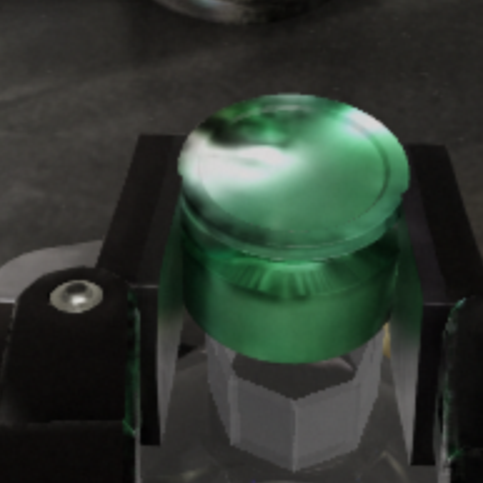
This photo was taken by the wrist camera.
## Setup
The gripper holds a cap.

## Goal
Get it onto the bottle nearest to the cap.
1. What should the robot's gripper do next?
Swing the cap's upper end 6 degrees toward the camera, pivoting on its lower end. Move the cap 1.0 mm right and 2.0 mm toward the camera. Then guide it straight on.
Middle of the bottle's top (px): [294, 327]
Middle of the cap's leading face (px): [287, 273]
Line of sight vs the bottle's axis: 34 degrees
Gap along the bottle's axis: 9.6 mm
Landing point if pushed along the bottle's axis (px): [287, 315]
